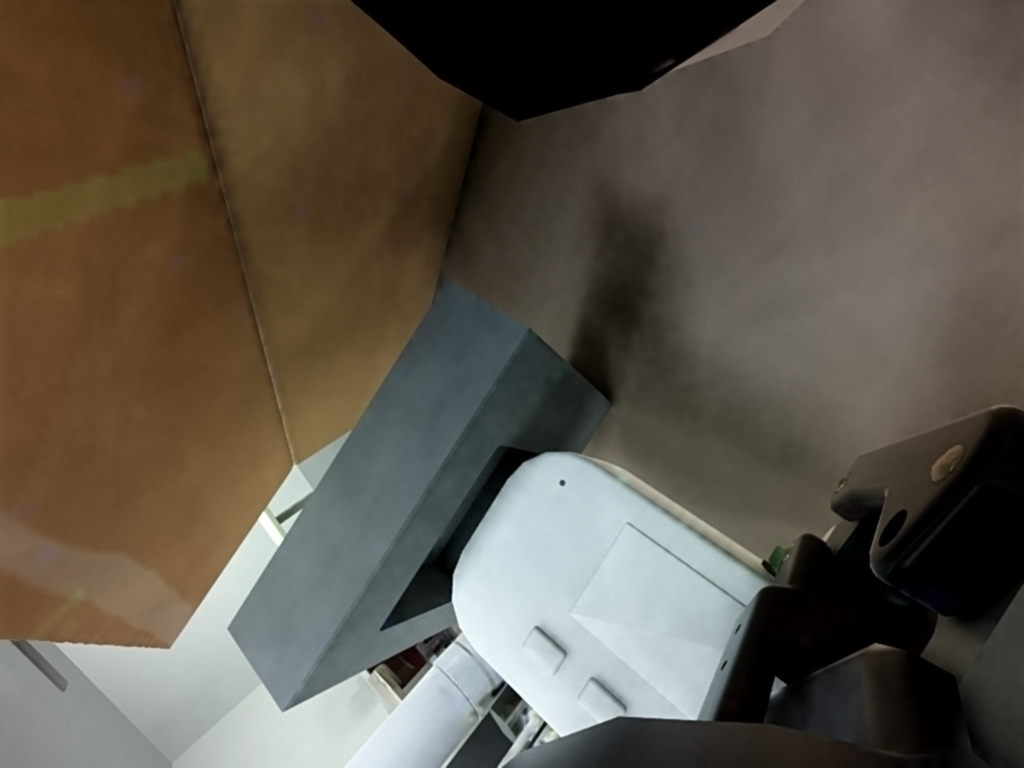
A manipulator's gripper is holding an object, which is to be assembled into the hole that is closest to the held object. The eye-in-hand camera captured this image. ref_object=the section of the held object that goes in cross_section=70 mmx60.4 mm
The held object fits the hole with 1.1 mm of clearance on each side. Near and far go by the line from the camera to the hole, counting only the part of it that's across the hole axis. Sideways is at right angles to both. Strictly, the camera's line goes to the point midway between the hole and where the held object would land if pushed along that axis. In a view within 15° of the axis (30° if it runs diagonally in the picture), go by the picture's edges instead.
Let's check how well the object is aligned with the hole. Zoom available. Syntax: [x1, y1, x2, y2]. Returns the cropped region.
[320, 250, 790, 720]
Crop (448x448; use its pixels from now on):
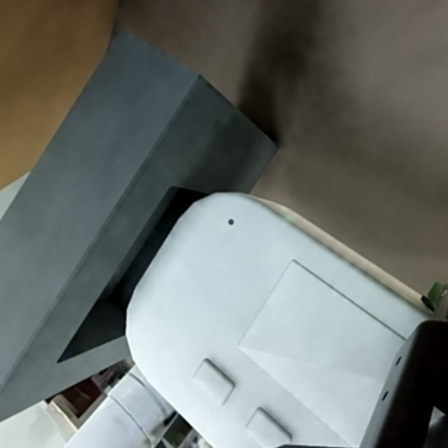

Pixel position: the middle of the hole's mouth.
(153, 268)

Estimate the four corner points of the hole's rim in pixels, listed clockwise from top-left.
(170, 185), (226, 198), (141, 328), (54, 365)

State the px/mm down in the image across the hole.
2.6

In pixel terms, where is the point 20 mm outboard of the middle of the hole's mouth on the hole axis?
(191, 302)

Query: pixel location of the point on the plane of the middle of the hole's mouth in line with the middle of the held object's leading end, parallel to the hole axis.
(178, 241)

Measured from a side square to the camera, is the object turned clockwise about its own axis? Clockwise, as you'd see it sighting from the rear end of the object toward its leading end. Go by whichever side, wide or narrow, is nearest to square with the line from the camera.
no

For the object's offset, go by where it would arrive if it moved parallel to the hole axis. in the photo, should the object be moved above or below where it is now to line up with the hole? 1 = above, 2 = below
2

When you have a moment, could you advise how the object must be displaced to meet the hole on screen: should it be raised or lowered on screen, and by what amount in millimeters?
Lowered, 14.3 mm
